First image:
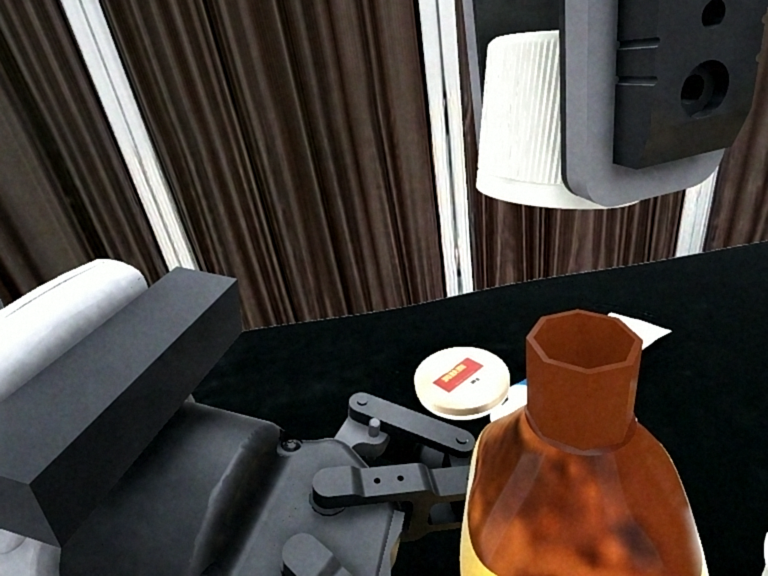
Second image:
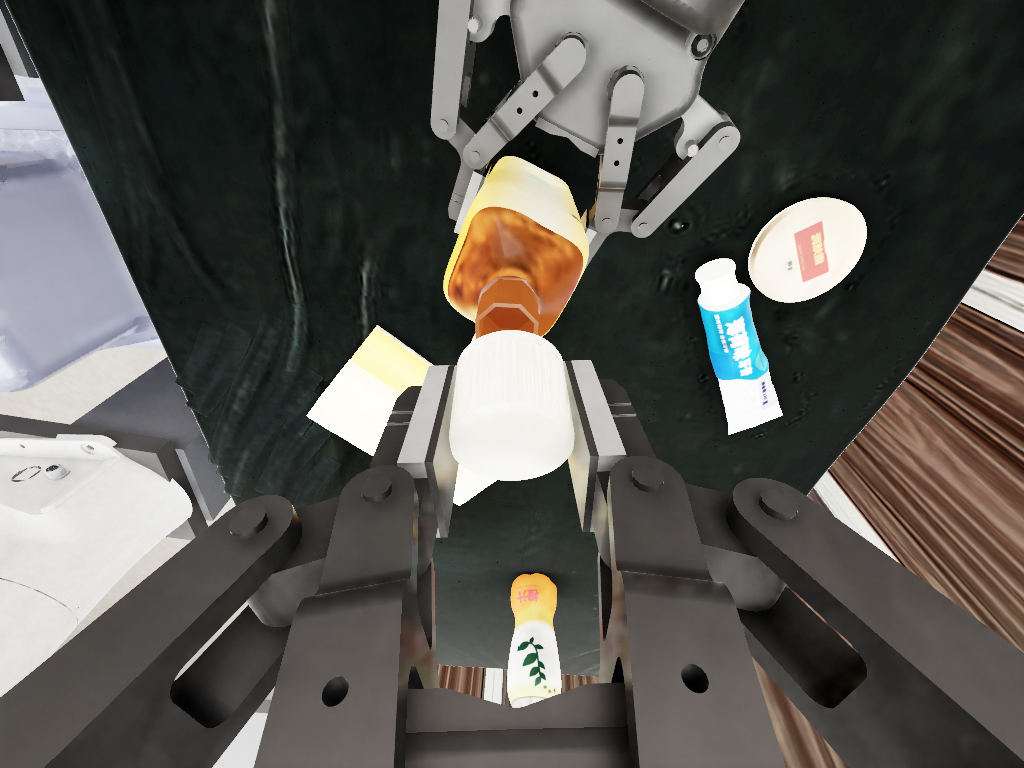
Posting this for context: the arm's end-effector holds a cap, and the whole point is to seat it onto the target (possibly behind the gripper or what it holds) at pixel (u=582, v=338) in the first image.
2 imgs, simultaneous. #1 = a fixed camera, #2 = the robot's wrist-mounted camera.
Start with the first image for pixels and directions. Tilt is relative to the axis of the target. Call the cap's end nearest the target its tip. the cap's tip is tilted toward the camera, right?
yes
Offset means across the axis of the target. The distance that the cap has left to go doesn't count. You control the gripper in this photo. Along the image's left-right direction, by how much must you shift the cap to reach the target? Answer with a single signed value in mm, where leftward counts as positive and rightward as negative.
-6.2 mm
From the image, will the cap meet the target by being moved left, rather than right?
No
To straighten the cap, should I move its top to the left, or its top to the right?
Top to the left
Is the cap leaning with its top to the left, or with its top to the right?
Top to the right
